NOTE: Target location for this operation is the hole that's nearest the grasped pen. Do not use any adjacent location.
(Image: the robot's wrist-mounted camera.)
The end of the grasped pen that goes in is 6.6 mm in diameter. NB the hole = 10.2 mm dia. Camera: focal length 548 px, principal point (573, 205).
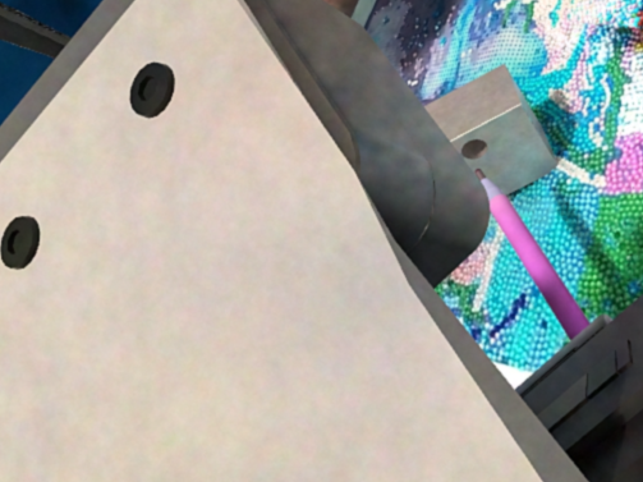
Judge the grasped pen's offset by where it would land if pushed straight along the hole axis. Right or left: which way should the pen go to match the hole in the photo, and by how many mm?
Right, 1.3 mm
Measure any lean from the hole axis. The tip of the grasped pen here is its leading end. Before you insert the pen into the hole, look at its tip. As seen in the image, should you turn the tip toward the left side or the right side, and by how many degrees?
The right side, 11.1 degrees
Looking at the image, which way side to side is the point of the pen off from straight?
Left
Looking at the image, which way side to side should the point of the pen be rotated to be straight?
Right
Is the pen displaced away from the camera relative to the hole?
No
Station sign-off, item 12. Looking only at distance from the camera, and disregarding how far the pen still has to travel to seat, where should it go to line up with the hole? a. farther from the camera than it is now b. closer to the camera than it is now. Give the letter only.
a
